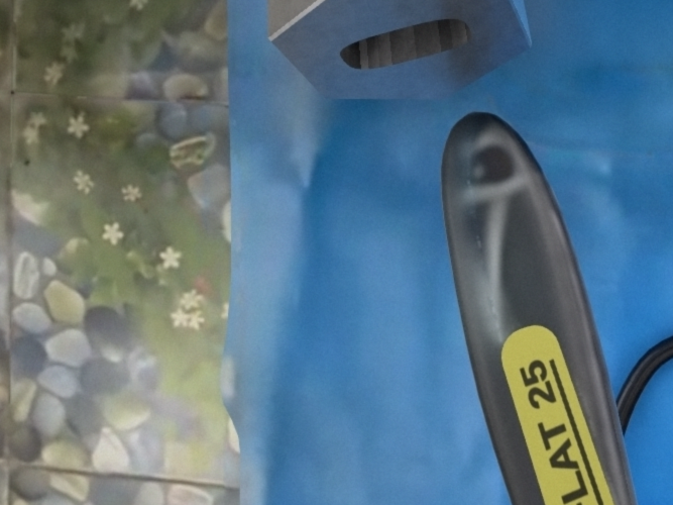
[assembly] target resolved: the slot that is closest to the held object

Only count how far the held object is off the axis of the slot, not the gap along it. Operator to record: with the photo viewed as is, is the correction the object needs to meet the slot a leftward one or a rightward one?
Leftward

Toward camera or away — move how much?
21 mm toward the camera.

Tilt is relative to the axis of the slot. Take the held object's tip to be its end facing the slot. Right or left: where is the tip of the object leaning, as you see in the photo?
left
